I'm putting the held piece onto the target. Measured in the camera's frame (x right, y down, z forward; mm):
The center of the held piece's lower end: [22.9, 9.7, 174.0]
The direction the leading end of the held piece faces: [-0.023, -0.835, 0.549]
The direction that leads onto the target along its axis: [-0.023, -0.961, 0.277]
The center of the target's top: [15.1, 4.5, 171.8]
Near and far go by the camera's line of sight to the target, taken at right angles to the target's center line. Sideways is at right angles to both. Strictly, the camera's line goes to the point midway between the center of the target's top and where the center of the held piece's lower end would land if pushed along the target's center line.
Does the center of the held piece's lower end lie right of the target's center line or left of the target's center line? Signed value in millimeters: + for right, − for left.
7.2
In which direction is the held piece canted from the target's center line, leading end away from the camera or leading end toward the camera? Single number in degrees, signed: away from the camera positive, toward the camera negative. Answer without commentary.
17
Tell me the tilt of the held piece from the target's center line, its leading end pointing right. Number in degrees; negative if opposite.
-2
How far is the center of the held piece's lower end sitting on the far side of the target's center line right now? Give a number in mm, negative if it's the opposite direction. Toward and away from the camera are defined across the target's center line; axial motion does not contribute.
4.5
